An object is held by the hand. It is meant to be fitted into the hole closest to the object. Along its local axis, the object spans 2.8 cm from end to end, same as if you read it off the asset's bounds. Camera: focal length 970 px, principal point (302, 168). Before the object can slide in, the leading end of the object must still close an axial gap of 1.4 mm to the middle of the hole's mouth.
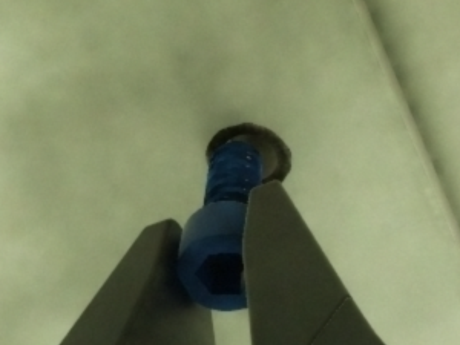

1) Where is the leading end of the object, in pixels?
(236, 162)

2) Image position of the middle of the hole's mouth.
(248, 159)

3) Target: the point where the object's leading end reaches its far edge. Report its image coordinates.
(230, 184)

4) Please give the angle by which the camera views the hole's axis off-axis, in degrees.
31°

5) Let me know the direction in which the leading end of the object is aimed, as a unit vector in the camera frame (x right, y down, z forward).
[-0.01, -0.51, 0.86]

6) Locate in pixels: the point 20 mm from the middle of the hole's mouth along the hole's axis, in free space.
(231, 234)

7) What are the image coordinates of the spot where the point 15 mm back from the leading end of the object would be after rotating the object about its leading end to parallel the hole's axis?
(222, 217)

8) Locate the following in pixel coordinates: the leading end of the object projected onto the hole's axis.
(247, 164)

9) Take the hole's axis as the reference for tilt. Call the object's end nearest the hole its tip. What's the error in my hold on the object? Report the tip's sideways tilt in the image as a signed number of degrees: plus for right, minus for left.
-4°

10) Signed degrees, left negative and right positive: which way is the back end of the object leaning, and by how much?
+4°

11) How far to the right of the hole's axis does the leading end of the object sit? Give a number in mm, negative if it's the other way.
-1.8

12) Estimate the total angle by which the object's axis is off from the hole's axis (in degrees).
4°
